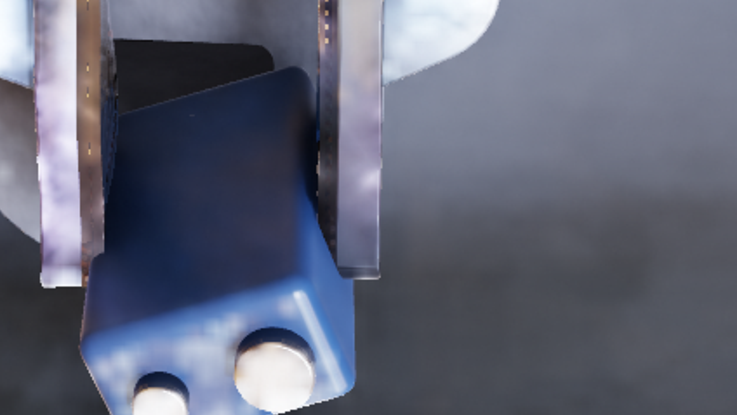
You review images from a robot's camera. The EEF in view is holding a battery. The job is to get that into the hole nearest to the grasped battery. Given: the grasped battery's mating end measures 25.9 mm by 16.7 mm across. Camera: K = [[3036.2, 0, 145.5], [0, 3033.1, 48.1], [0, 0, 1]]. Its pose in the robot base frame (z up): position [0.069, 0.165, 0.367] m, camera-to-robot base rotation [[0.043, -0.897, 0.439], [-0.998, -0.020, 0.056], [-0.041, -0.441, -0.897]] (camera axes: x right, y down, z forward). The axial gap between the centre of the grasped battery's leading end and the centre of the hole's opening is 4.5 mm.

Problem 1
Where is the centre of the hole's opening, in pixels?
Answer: (163, 103)

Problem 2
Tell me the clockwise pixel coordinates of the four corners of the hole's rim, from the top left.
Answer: (50, 36), (277, 43), (274, 169), (52, 162)

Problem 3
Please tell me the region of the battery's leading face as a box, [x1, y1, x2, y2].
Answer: [107, 54, 351, 222]

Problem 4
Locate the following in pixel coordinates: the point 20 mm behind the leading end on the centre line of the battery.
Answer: (225, 234)

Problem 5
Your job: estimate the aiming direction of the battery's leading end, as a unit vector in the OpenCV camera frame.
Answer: [0.05, -0.50, 0.86]

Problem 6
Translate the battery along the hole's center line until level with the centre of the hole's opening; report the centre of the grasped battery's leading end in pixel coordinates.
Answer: (231, 119)

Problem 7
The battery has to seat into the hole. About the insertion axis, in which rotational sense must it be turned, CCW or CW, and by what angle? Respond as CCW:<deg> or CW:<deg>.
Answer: CW:20

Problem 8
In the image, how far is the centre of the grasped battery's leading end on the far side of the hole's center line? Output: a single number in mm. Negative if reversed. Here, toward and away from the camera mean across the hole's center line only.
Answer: +1

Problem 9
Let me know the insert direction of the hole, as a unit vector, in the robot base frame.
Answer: [0.84, 0.00, -0.55]

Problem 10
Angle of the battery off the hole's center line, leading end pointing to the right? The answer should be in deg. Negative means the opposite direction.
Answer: -1

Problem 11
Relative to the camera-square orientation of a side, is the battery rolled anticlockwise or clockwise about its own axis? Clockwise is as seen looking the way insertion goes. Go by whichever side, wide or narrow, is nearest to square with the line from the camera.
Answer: Anticlockwise

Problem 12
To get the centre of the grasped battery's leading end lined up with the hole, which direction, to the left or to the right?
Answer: Left

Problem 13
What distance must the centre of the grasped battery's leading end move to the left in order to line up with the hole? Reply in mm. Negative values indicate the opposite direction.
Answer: +8

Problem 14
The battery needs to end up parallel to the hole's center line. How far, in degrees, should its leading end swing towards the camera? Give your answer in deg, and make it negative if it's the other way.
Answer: +1

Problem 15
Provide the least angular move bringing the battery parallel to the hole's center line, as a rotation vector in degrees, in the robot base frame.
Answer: [0, -1, -1]

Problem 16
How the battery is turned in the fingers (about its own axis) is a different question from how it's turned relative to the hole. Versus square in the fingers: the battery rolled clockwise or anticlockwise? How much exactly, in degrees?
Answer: 18° anticlockwise
